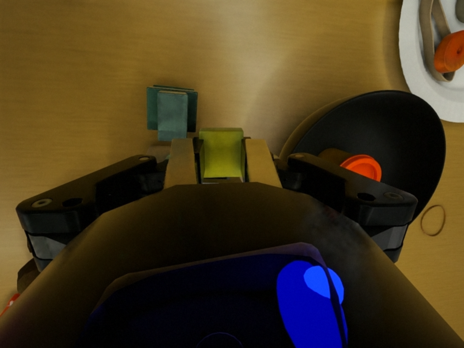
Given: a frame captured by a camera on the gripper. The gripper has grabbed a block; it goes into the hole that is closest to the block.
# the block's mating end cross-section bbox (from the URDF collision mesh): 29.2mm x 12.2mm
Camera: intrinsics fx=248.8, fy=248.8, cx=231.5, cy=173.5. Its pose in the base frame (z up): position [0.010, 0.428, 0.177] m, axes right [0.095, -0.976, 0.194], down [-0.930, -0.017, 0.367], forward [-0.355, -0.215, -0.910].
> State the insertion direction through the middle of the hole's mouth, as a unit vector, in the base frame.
[-1.00, 0.00, 0.00]
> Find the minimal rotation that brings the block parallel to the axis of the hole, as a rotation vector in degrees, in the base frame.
[0, -1, -5]
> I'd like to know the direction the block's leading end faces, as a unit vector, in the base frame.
[-1.00, -0.09, 0.01]
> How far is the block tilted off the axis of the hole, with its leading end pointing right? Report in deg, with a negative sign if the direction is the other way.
5
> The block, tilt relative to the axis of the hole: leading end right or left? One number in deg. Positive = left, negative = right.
-5
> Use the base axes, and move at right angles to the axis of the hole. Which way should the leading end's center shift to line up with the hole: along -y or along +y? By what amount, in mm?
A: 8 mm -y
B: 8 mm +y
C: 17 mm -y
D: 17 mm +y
B
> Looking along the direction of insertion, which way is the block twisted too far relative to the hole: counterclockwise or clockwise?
clockwise
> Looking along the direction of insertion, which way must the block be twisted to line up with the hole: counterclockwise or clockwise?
counterclockwise
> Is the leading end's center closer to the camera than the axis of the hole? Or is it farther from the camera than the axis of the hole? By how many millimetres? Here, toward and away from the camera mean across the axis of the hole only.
10 mm closer
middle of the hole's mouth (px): (207, 174)
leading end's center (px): (221, 174)
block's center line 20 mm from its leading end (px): (221, 147)
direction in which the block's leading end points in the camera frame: [0.00, 0.93, 0.36]
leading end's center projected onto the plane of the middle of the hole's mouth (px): (221, 181)
